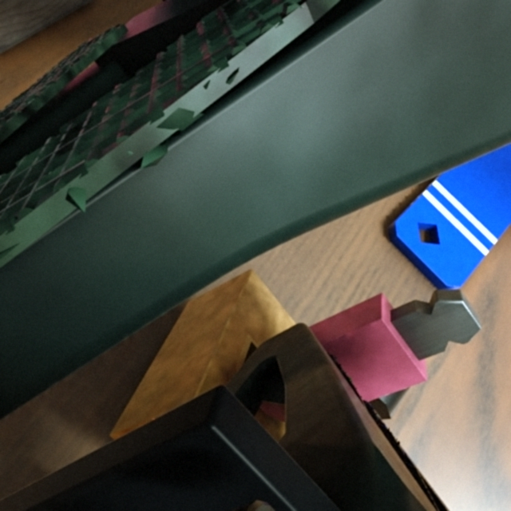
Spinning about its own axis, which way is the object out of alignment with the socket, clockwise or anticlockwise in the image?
It's out clockwise.

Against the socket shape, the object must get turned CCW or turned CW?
CCW

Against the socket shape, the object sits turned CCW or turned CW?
CW

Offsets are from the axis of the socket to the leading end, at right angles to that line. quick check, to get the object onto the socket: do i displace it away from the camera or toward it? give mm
away from the camera, 6 mm

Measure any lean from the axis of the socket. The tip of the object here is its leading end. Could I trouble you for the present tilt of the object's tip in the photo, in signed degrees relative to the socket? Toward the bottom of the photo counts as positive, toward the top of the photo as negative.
+2°

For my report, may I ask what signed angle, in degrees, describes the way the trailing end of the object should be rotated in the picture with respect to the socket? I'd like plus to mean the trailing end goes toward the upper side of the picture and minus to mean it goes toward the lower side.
-2°

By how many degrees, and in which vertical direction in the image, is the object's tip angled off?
2° down

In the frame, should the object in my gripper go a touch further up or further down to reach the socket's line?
up

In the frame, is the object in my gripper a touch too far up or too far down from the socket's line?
down
